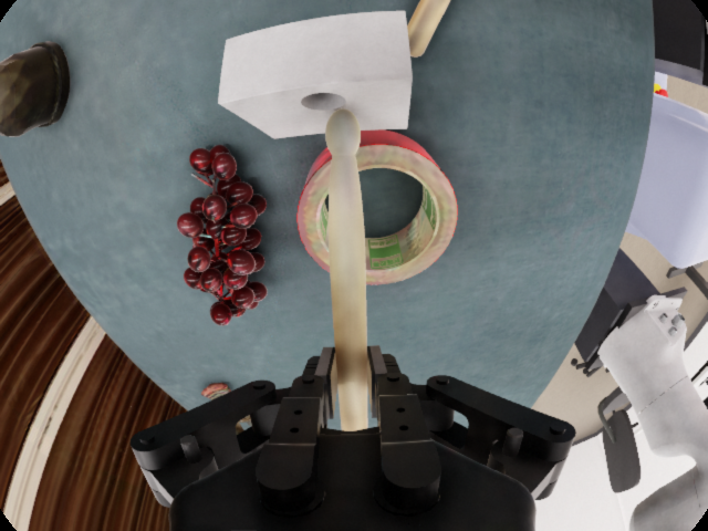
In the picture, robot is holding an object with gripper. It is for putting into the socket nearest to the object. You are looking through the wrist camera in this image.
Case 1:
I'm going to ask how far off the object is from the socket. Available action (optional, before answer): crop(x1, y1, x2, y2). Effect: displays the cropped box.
crop(240, 70, 420, 250)
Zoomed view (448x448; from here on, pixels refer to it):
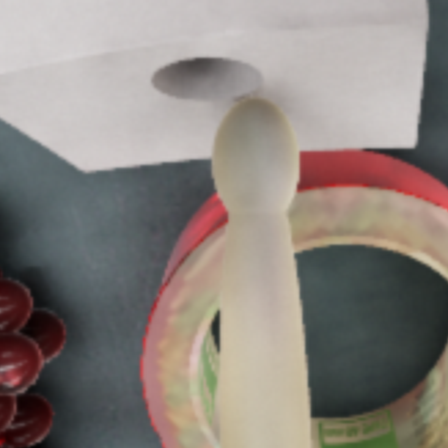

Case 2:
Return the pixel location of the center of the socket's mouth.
(207, 80)

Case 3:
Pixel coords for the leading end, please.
(253, 97)

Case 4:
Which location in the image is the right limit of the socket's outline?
(263, 79)

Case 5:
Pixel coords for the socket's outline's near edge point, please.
(205, 57)

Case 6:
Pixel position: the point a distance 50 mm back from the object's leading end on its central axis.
(263, 381)

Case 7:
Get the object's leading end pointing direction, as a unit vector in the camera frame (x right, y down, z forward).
[-0.03, -0.96, -0.29]

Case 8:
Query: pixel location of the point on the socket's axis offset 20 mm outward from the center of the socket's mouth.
(207, 194)

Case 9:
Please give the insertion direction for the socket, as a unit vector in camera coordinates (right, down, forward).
[-0.02, -0.99, -0.14]

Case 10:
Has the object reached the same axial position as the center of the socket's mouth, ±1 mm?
Yes

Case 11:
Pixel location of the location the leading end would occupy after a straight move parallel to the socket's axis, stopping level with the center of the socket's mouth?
(253, 95)

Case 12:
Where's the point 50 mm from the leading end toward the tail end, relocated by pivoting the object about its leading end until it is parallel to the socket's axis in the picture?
(258, 385)

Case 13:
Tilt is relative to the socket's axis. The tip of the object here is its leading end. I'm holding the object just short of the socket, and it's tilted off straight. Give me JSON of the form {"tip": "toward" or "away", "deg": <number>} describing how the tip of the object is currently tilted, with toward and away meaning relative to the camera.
{"tip": "toward", "deg": 9}

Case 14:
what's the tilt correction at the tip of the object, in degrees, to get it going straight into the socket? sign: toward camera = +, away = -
-9°

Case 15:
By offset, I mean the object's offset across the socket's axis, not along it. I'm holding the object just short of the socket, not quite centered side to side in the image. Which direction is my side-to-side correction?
Leftward.

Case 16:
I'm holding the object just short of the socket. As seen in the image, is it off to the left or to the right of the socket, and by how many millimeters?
To the right, 7.7 mm

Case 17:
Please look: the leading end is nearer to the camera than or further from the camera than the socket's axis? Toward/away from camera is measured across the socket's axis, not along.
Further
